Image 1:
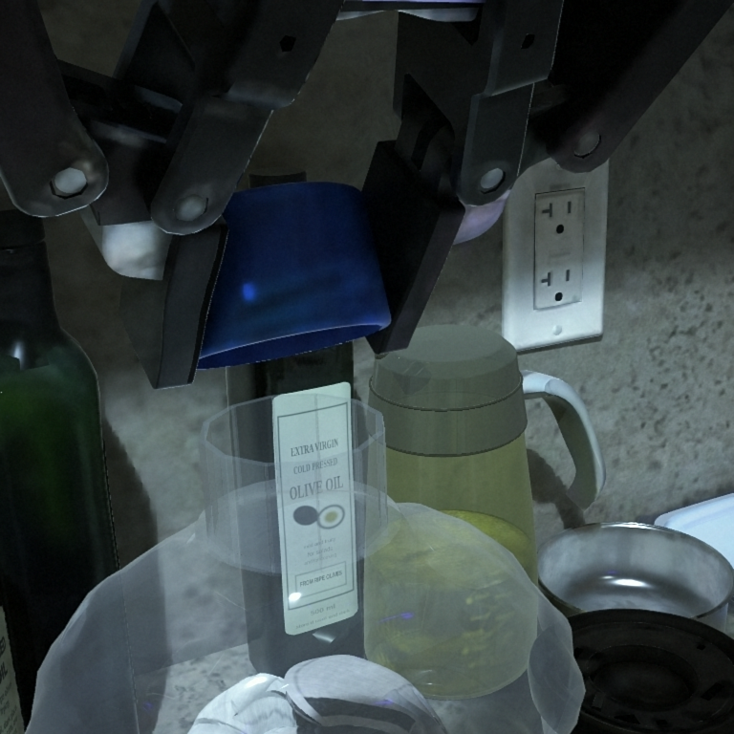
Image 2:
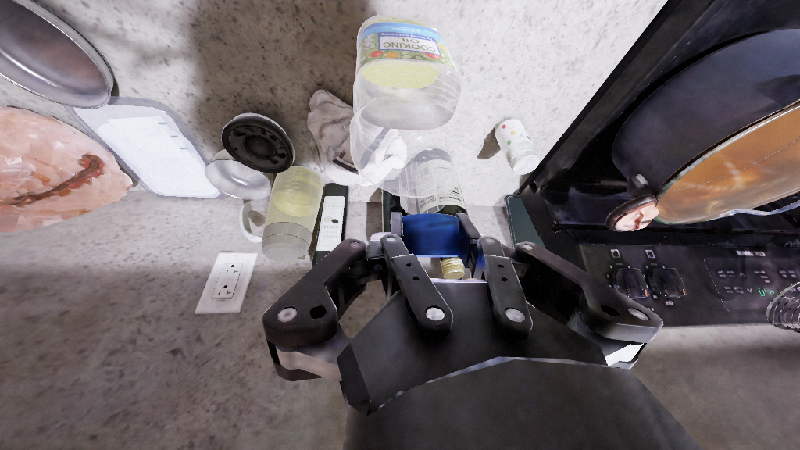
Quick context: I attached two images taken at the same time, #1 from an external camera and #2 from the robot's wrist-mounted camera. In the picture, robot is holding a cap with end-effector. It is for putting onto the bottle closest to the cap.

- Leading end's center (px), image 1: (284, 347)
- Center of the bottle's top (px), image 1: (292, 426)
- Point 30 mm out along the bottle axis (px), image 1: (283, 276)
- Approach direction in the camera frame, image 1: [0.03, 0.94, 0.33]
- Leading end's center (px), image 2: (427, 219)
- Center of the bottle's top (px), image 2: (424, 201)
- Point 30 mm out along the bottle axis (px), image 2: (429, 235)
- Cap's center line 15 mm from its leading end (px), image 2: (428, 240)
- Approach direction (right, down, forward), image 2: [-0.06, -0.83, 0.56]
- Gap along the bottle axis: 16.1 mm
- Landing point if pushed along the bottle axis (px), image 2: (425, 201)
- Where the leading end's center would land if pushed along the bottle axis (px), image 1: (288, 426)

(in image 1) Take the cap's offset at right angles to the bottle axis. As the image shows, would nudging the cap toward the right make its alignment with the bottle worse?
No

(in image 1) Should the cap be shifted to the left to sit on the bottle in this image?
No

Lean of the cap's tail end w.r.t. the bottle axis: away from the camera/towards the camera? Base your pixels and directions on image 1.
Away

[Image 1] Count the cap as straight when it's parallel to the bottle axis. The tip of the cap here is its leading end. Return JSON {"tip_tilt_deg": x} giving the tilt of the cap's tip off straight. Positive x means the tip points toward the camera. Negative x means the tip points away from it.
{"tip_tilt_deg": 24}
